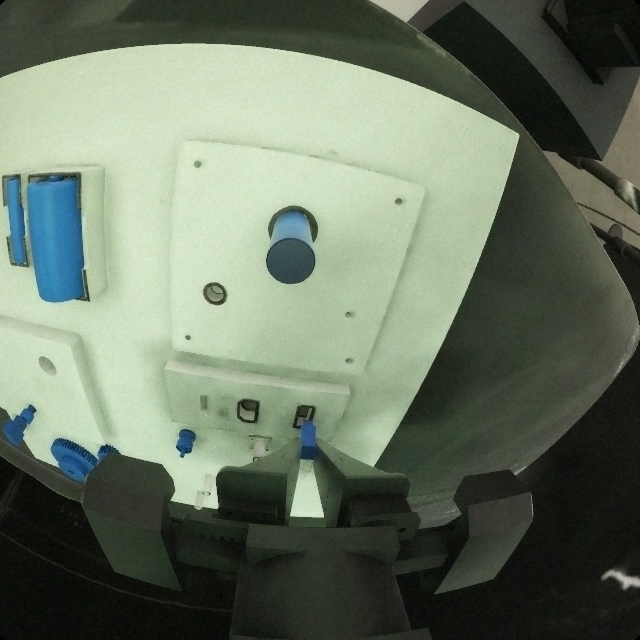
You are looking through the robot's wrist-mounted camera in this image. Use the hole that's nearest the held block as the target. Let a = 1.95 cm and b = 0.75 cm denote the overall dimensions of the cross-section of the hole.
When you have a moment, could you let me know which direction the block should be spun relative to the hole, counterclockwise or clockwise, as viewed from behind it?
Clockwise
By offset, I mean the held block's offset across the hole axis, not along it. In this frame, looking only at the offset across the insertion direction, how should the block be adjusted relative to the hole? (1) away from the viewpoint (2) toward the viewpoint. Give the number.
2
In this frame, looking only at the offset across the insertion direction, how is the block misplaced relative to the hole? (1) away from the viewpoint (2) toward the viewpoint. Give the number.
1
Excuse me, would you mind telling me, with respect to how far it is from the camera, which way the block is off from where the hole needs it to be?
Too far from the camera
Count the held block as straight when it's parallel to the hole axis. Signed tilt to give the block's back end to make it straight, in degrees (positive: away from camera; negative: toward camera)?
+23°
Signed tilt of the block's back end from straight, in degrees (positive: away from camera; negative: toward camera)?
-23°
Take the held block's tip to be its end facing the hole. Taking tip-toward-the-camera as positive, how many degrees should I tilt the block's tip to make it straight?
23 degrees
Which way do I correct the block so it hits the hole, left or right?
left
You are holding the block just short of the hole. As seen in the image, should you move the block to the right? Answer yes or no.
No
